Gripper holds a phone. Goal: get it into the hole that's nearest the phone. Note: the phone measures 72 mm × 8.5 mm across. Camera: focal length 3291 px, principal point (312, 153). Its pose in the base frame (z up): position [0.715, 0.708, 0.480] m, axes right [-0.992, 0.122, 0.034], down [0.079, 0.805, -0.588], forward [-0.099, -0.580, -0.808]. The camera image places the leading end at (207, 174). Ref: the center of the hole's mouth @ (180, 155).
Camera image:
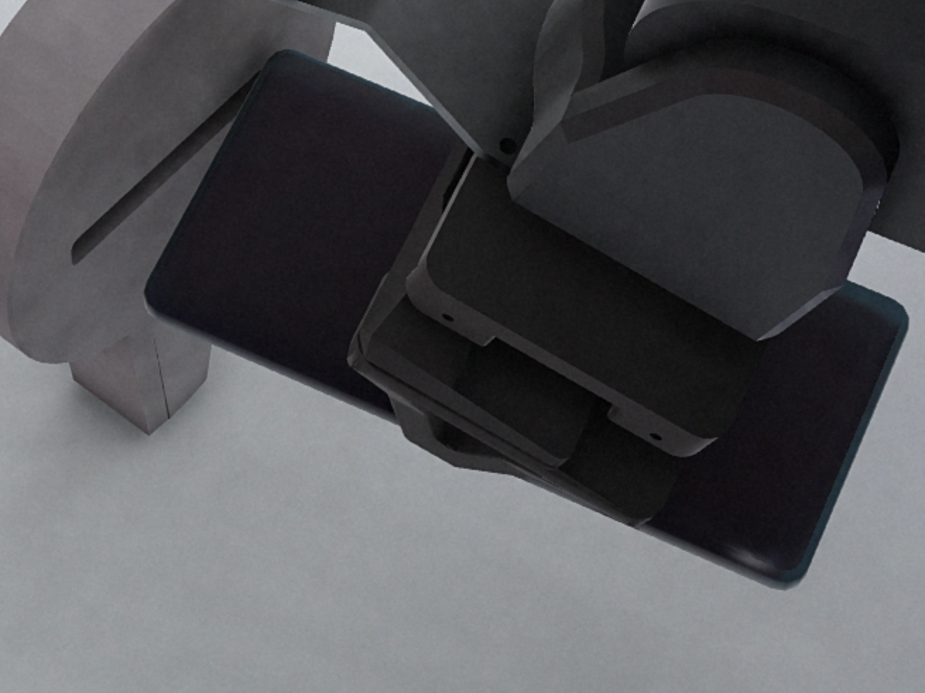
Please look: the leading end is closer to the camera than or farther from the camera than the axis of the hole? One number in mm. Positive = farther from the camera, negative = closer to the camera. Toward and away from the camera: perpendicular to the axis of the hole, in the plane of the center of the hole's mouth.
-6

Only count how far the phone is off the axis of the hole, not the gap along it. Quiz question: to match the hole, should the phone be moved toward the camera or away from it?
Away from it

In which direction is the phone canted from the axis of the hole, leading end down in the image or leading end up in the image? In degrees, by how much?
down, 12°

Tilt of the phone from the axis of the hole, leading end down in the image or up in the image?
down

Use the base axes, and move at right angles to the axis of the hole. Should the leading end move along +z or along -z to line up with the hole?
-z

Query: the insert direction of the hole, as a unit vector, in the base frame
[0.69, -0.73, 0.00]

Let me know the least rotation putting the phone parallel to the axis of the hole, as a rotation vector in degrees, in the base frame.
[2, 2, -15]

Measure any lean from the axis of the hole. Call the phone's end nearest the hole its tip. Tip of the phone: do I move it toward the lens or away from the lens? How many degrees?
Away from the lens, 10°

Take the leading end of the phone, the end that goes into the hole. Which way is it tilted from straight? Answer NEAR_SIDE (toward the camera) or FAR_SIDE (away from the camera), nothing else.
NEAR_SIDE

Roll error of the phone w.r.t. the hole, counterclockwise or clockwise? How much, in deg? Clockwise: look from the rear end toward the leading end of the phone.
counterclockwise, 7°

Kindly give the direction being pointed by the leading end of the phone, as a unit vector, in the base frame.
[0.85, -0.52, 0.05]

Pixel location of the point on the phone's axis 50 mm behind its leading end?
(412, 261)

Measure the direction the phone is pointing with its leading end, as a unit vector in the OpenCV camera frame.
[-0.91, -0.38, 0.18]

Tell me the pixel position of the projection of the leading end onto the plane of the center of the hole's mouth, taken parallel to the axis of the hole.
(172, 149)

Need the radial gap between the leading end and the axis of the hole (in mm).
6 mm
